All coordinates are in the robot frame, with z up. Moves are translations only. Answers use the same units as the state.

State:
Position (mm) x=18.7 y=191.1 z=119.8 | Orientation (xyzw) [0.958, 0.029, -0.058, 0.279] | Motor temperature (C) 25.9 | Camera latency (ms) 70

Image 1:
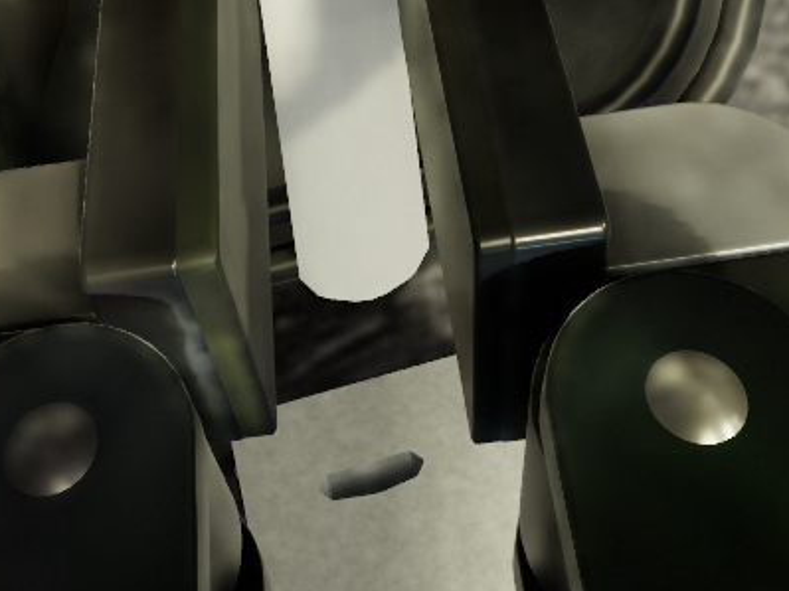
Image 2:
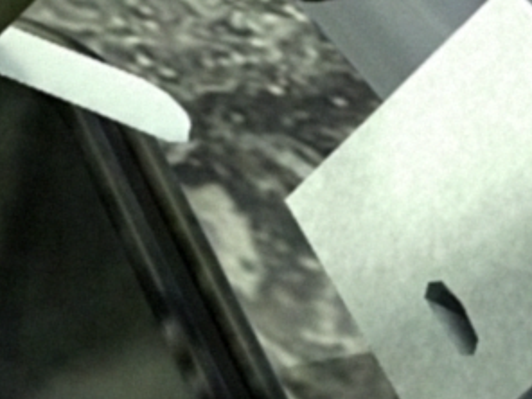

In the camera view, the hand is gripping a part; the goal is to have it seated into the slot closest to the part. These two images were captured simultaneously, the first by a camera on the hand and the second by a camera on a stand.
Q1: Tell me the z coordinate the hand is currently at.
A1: 119.8 mm
